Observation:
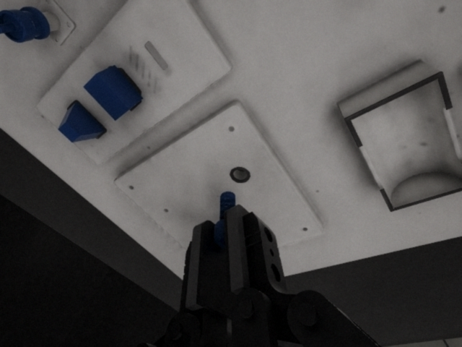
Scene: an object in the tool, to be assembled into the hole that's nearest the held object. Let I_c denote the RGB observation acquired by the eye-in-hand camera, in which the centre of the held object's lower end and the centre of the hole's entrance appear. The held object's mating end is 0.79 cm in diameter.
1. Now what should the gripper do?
Swing the object's rear end 11 deg left, pivoting on its leading end. Shift the object 3.8 mm right and 6.9 mm farther from the camera. Then push it straight in.
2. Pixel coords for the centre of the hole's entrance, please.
(240, 175)
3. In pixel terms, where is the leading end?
(227, 196)
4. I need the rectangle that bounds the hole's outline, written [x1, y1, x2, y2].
[233, 169, 246, 180]
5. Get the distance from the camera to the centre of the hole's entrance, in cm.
16.1 cm
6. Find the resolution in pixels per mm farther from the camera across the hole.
1.3
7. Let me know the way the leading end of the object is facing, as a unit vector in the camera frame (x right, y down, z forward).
[-0.01, -0.64, 0.77]
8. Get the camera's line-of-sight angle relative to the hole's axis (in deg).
37
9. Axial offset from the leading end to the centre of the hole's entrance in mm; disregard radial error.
29.3 mm
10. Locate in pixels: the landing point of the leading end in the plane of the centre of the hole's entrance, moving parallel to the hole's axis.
(236, 164)
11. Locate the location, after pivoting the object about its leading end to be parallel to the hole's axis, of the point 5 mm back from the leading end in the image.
(226, 202)
